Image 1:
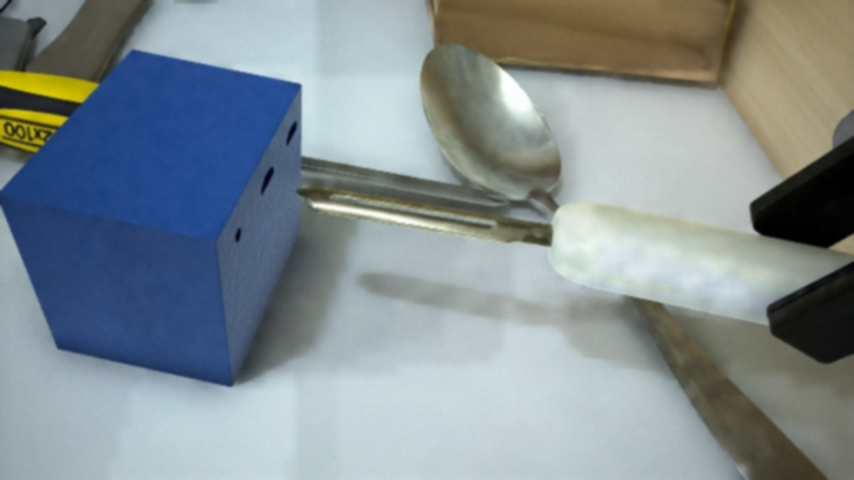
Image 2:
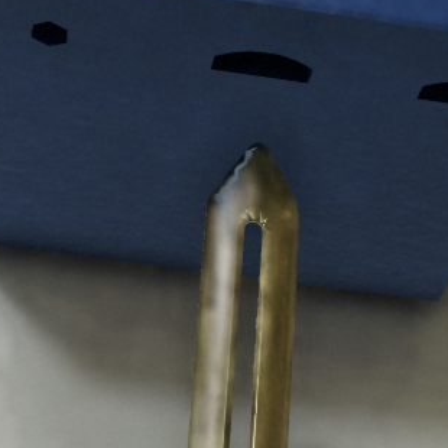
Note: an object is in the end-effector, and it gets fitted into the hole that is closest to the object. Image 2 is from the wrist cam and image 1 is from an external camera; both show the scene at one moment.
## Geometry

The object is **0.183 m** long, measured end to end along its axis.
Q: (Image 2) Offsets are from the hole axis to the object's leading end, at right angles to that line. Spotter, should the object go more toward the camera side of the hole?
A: Yes
